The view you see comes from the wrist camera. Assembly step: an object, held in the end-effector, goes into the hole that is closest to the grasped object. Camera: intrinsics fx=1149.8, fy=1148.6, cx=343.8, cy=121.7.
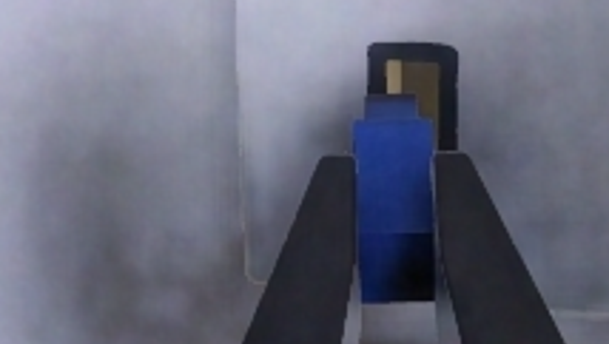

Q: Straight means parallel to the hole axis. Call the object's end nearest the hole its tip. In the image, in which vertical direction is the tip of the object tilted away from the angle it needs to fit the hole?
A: Up
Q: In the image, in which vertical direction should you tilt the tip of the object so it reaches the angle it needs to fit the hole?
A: Down
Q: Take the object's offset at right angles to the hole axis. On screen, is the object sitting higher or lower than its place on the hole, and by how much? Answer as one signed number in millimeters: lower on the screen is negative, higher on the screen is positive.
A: -2 mm
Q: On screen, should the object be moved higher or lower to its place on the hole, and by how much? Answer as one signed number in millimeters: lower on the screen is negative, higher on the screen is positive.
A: +2 mm
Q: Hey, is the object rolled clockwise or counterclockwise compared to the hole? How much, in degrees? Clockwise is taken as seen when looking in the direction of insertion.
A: 0.0 degrees
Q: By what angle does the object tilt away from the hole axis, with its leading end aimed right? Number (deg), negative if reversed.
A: -12.9
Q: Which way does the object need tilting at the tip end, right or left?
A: Right
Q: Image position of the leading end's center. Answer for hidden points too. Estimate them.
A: (392, 154)
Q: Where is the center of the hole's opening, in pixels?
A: (411, 131)
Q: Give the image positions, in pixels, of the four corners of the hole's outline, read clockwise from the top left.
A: (384, 59), (440, 62), (438, 200), (384, 197)
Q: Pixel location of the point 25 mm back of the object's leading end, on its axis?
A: (397, 265)
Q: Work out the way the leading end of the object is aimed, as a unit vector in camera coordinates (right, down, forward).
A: [0.01, -0.48, 0.88]
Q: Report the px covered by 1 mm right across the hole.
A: 7.3
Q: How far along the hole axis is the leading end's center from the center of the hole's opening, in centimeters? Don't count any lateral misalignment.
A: 0.3 cm
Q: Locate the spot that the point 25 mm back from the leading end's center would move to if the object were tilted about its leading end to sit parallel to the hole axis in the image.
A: (348, 220)
